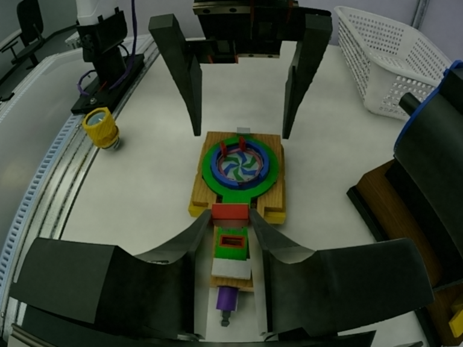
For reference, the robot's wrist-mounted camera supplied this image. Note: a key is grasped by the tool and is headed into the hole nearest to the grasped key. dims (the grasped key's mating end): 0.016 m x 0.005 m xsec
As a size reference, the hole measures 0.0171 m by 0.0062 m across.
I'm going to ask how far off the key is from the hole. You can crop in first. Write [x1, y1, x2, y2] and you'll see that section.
[170, 150, 270, 250]
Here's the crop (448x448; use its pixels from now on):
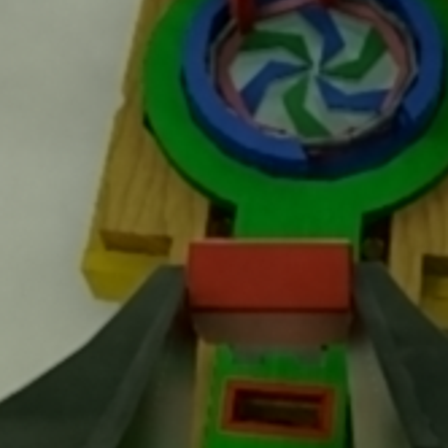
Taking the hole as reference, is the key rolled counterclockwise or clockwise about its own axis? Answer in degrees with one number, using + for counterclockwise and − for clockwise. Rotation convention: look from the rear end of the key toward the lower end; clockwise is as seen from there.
+5
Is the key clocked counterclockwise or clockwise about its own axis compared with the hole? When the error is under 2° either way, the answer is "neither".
Counterclockwise
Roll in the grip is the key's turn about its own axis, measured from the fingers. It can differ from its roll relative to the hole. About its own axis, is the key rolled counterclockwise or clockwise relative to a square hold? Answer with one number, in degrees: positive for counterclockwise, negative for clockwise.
-1
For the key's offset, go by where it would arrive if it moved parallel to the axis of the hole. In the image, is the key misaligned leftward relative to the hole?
No
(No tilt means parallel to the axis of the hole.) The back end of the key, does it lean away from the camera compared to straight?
No
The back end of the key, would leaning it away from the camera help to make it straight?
Yes
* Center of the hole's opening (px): [278, 409]
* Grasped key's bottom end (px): [280, 356]
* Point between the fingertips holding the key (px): [270, 254]
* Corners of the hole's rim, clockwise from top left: [236, 390], [322, 397], [320, 427], [233, 420]
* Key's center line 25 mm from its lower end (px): [276, 323]
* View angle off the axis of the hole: 18°
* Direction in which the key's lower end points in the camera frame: [0.03, 0.43, 0.90]
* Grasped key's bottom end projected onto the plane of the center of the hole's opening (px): [285, 407]
